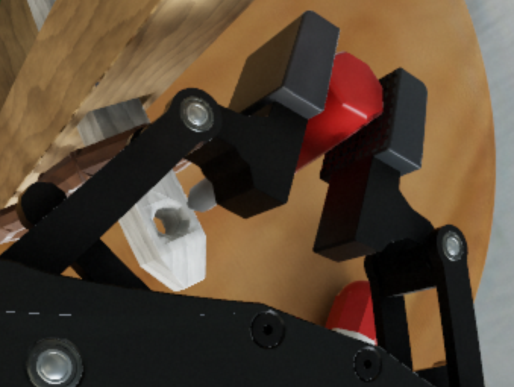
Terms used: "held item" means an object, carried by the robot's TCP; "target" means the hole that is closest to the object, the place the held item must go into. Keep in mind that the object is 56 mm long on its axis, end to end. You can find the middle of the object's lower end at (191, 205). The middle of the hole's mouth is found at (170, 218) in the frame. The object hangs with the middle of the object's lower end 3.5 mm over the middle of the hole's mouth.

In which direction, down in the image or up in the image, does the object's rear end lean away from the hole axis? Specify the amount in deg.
6.9° up
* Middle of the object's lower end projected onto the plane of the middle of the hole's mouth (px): (185, 208)
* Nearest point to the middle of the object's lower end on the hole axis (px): (176, 215)
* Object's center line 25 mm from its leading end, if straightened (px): (246, 172)

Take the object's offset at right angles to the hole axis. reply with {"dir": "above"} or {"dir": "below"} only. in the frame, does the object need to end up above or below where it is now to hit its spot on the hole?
{"dir": "below"}

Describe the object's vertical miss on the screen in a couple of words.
Too far up

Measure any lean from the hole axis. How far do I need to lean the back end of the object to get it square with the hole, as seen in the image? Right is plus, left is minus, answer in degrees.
-4.2°

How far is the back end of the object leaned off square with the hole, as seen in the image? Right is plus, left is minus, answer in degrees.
4.2°
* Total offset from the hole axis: 0.47 cm
